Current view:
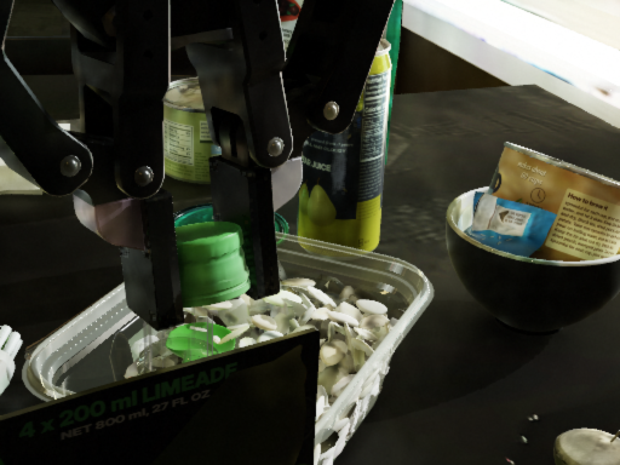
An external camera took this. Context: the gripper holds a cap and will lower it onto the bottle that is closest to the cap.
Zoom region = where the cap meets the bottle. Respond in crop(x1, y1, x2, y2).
crop(70, 190, 300, 420)
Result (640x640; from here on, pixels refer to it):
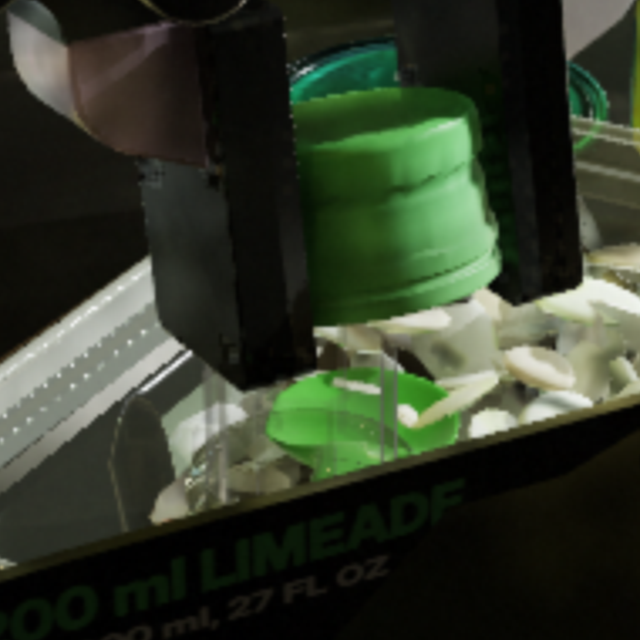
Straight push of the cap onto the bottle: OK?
Not yet. Swing the cap's top 9° to the right and 13° nearer to the camera, pivoting on its lower end. Move the cap 7.5 mm to the left and 2.7 mm further from the camera. Then push it straight on.
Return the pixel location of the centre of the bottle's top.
(301, 358)
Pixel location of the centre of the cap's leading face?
(376, 287)
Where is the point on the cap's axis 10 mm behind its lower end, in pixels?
(359, 190)
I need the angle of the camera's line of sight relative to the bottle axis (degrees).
60
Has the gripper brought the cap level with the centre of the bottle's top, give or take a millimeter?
No
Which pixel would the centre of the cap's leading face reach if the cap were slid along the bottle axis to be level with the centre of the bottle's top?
(376, 369)
